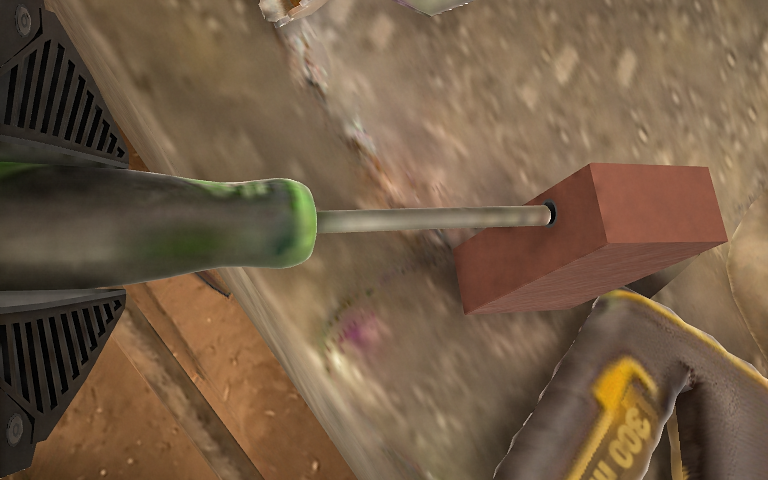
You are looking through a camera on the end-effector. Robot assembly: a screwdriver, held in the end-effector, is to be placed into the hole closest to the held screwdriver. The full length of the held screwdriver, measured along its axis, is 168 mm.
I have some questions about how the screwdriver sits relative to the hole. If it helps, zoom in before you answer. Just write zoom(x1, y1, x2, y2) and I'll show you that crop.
zoom(450, 120, 630, 300)
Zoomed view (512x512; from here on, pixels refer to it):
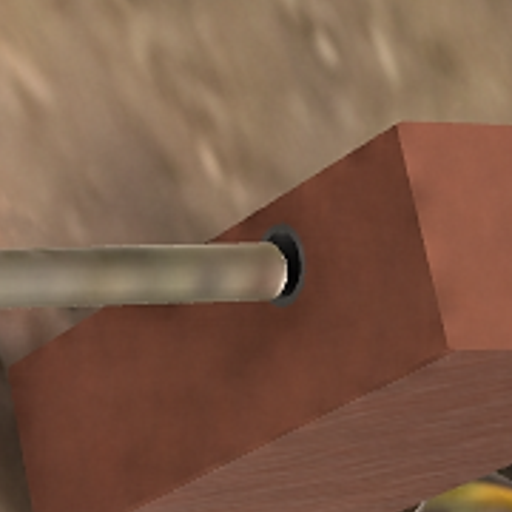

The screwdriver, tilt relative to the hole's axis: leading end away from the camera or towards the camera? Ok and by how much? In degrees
Towards, 4°

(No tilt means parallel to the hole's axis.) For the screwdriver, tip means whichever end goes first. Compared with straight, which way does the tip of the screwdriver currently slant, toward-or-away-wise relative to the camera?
Toward the camera

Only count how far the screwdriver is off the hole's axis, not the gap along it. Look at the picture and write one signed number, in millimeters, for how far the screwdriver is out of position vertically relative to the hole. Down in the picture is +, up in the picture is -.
+0.7 mm

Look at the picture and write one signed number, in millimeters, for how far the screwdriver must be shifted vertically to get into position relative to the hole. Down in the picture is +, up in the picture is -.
-0.7 mm

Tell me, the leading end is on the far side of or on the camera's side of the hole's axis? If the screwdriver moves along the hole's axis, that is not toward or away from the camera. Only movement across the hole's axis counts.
Camera's side

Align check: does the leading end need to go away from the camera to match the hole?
Yes

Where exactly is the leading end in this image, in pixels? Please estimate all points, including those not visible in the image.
(275, 271)

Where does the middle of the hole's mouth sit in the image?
(280, 265)

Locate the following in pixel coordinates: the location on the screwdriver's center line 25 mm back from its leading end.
(47, 272)

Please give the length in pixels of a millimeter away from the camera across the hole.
6.2

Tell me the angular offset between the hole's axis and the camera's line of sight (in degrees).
53°

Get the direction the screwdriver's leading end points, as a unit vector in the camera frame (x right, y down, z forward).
[0.92, -0.01, 0.39]

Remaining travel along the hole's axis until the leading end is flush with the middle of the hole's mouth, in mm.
5.3 mm

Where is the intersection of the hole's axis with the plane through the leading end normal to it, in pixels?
(237, 264)

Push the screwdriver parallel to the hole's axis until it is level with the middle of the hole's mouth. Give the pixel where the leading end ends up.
(319, 271)
